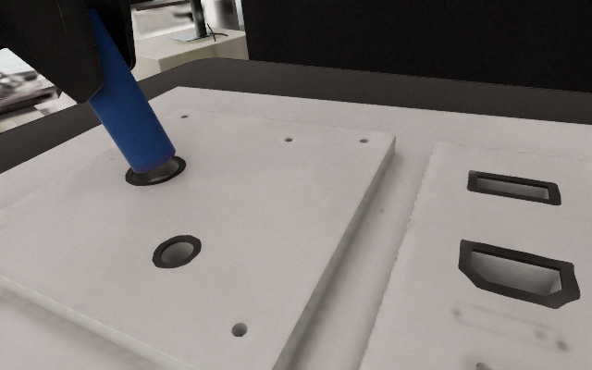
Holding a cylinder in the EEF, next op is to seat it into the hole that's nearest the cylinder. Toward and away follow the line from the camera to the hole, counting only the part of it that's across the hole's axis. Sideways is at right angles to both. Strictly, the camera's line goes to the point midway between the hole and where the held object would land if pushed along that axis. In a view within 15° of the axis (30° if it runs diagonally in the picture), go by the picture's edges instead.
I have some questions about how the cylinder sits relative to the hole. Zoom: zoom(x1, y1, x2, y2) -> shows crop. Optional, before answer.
zoom(60, 60, 250, 250)
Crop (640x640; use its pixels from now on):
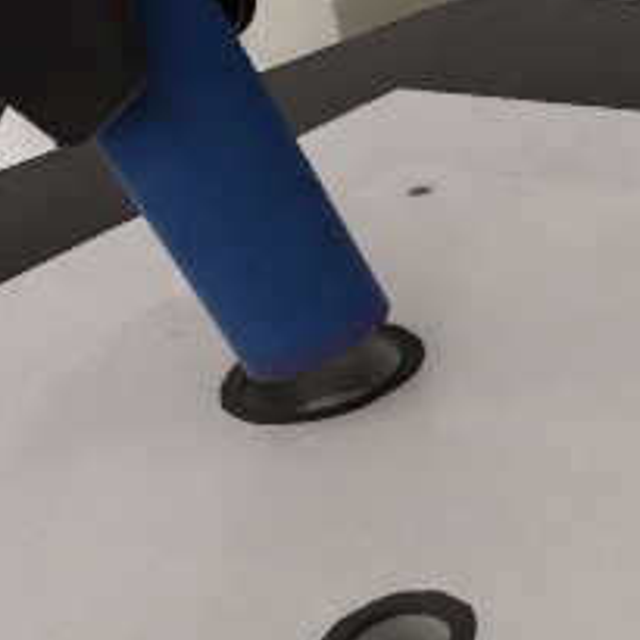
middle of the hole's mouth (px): [321, 370]
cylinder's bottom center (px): [322, 341]
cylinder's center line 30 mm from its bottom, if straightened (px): [230, 61]
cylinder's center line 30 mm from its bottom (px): [158, 74]
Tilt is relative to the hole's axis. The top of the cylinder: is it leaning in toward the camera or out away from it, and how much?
Out away from the camera, 9 degrees
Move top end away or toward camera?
toward
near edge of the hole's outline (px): [333, 405]
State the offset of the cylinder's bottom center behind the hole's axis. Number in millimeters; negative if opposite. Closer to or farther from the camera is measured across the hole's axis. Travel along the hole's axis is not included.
-4
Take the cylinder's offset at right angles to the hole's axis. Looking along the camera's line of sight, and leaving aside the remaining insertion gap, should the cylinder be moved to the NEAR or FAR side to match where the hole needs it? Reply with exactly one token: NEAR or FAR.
FAR
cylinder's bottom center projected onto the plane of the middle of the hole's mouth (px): [336, 382]
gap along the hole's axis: 5 mm
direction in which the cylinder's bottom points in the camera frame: [0.33, 0.81, 0.49]
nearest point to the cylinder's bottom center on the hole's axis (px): [308, 329]
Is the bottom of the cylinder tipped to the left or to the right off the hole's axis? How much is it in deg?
right, 12°
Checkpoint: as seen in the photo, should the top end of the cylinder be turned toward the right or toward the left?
right
